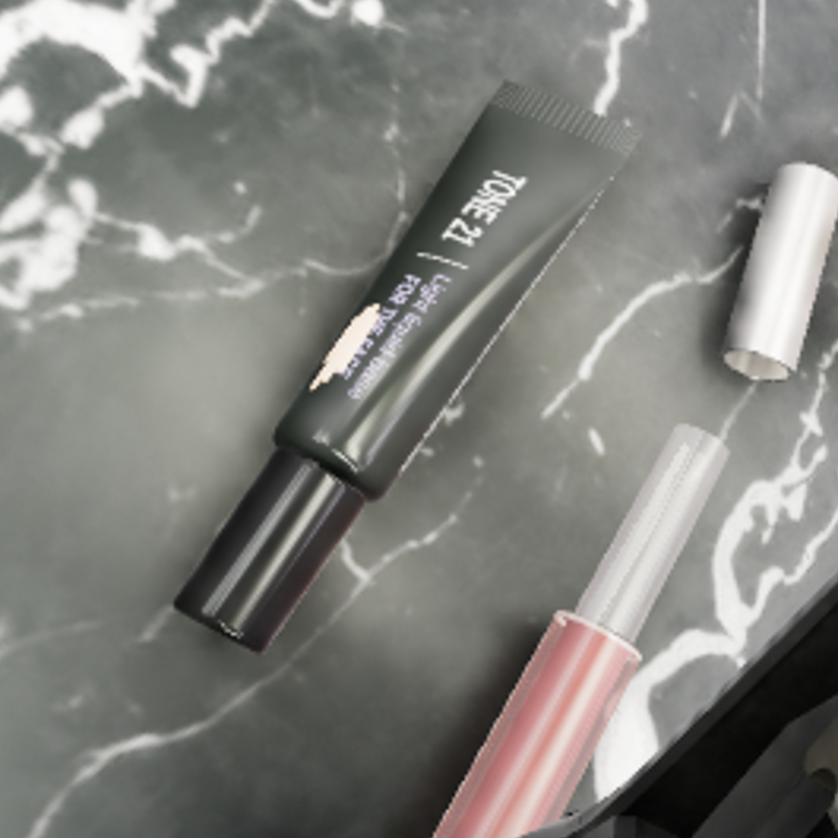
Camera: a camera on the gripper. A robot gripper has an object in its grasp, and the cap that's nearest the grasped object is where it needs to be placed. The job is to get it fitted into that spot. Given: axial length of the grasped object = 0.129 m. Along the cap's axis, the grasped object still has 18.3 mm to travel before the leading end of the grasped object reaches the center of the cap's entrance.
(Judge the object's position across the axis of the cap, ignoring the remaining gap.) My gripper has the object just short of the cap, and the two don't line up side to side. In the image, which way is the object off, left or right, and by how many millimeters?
Left, 5 mm
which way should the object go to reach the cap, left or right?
right
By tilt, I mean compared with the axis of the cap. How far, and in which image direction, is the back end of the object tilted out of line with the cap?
10.5° to the left
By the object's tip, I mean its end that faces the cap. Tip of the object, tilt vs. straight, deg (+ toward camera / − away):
-6.3°
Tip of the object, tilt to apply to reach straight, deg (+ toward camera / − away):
6.3°
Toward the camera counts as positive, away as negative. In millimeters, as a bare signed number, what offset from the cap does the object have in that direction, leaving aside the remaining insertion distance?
6
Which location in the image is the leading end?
x=701, y=441
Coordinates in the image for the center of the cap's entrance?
x=756, y=366
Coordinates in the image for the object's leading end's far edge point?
x=698, y=452
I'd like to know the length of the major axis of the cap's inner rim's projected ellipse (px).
65
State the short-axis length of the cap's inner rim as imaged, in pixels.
23
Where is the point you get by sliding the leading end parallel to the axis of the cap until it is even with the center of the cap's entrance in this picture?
x=730, y=346
